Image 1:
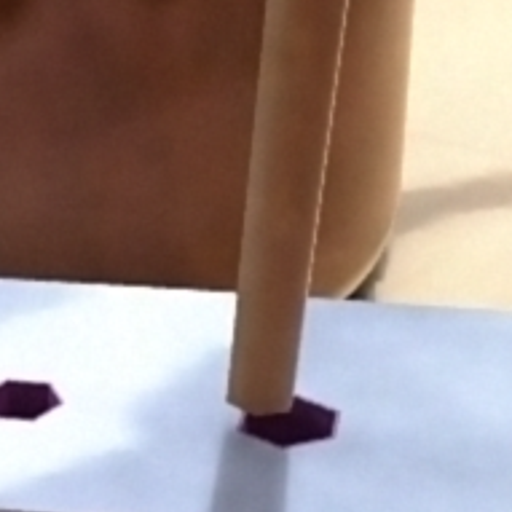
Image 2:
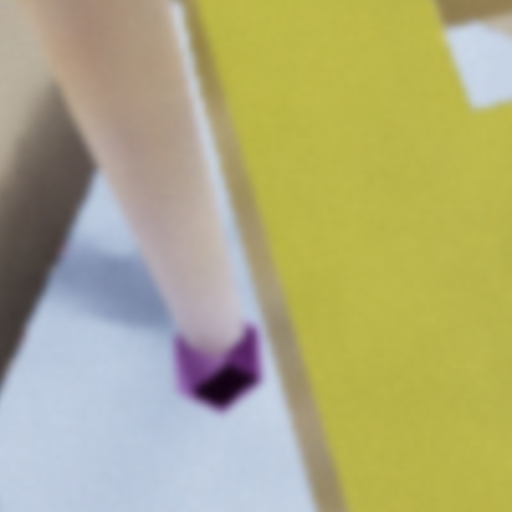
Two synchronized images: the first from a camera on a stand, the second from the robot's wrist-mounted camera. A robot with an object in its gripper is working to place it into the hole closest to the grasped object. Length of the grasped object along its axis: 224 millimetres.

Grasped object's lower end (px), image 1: (260, 398)
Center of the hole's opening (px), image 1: (288, 421)
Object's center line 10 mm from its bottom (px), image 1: (276, 260)
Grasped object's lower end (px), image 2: (213, 322)
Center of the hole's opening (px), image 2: (218, 359)
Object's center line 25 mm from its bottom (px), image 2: (197, 276)
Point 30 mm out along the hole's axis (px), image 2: (195, 270)
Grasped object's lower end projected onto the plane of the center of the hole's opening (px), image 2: (215, 328)
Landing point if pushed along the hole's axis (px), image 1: (259, 427)
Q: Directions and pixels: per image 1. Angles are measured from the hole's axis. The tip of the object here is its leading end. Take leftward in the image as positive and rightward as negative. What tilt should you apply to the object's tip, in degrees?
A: -4.0°
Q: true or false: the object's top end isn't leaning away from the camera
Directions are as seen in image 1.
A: false
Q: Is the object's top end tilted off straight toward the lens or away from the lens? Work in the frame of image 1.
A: Away from the lens, 1.8 degrees.
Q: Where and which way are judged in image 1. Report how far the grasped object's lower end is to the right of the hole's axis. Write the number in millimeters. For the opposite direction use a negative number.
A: -2
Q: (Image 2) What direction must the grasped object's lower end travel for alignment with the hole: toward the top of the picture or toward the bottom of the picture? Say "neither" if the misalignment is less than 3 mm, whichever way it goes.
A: neither
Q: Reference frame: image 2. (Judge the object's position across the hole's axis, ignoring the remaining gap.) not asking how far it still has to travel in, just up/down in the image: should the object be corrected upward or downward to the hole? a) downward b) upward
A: a
